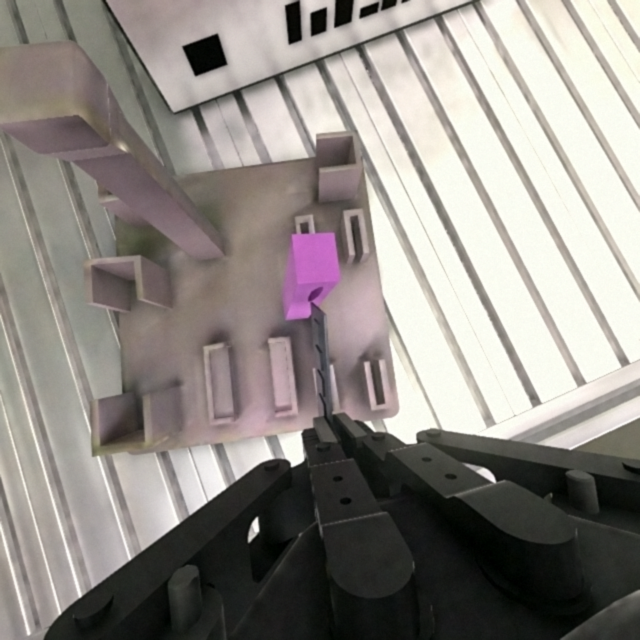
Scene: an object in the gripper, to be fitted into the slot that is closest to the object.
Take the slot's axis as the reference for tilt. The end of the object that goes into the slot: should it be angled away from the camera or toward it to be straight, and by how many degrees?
Away from the camera, 22°
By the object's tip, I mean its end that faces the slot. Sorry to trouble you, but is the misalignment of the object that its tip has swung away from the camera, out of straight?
No
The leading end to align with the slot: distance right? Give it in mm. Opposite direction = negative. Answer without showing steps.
-0.7
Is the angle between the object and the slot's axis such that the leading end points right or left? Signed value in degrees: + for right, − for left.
3
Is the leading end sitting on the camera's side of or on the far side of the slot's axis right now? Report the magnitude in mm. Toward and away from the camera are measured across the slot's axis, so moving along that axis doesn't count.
Can't tell exactly from this view: somewhere between 11.0 mm to the camera's side and 0.0 mm. I'd look again from closer, or from another side.
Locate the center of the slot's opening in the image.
(314, 295)
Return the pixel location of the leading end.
(317, 307)
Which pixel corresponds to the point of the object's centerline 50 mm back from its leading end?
(323, 402)
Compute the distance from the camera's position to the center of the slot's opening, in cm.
13.9 cm
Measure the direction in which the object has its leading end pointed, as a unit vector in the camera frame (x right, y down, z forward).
[-0.06, -0.96, -0.26]
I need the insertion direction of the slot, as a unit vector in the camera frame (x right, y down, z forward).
[-0.12, -0.99, 0.12]
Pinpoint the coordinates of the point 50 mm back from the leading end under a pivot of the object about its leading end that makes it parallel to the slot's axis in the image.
(331, 417)
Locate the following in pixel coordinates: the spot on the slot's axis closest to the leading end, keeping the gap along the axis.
(316, 309)
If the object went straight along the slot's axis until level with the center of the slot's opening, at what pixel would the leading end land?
(315, 292)
